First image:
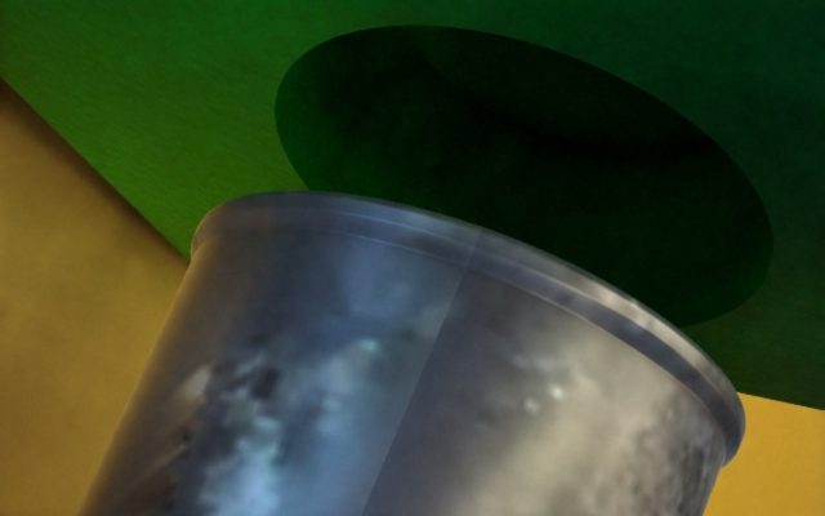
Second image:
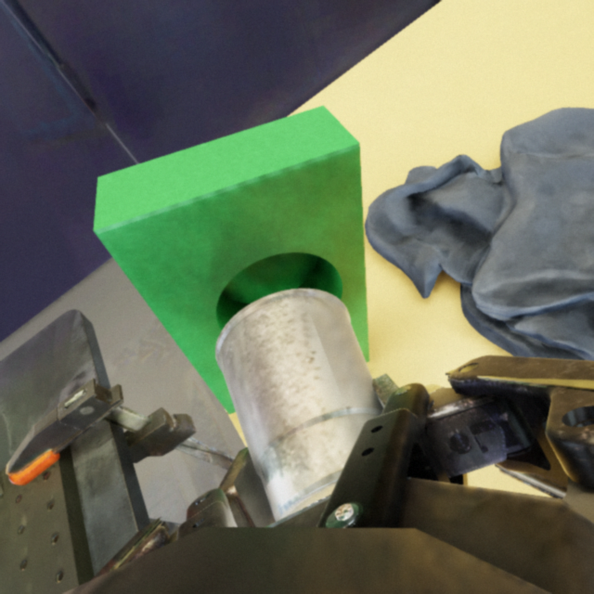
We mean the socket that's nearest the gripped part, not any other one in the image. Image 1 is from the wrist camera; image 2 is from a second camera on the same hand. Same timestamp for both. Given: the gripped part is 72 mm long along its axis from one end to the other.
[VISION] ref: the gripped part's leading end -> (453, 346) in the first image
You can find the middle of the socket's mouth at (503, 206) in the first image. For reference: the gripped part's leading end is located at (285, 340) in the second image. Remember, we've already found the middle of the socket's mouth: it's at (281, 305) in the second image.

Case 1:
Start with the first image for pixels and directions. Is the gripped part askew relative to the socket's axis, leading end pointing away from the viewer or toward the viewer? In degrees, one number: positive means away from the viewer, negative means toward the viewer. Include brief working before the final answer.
Leading end at (453, 346)
20 mm back along its center line: (390, 505)
If it were straight, that would be at (388, 504)
The difference has a component of 0.1 px away from the viewer
At about 1.51 px/mm, that's 0.1 / 1.51 = 0.1 mm
Its tail end leans asin(0.1 / 20) = 0° that way
So: 0
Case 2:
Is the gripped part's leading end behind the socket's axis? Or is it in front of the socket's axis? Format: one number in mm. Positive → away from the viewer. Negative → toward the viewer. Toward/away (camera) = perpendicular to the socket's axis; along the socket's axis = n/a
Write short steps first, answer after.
The first image: leading end at (453, 346), socket at (503, 206)
The second image: leading end at (285, 340), socket at (281, 305)
Let g be the gap along the axis, d the offset away from the first image's camera, and s the offset to the right in the first image
s ≈ 0.9 mm
In the first image it looks 17.8 mm out along the axis: 0.87 g + 0.49 d = 17.8
In the second image it looks -4.5 mm across the axis (right is positive): 0.86 d + 0.51 s = -4.5
Solving: g = 23.7 mm, d = -5.8 mm
So: -5.8
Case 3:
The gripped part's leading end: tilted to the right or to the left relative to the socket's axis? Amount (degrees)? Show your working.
Leading end at (453, 346)
20 mm back along its center line: (390, 505)
If it were straight, that would be at (388, 504)
The difference has a component of 2.9 px to the right
At about 9.08 px/mm, that's 2.9 / 9.08 = 0.3 mm
Its tail end leans asin(0.3 / 20) = 1° that way, so its leading end points to the left
So: 1 deg left
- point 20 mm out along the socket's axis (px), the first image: (451, 332)
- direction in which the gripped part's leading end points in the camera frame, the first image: [0.36, -0.84, 0.41]
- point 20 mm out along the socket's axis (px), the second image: (293, 335)
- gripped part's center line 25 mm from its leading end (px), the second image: (302, 385)
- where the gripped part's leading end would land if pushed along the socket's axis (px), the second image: (271, 304)
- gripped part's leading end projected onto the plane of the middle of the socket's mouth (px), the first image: (518, 188)
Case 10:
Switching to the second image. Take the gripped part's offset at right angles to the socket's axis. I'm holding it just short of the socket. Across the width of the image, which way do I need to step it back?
To the right.
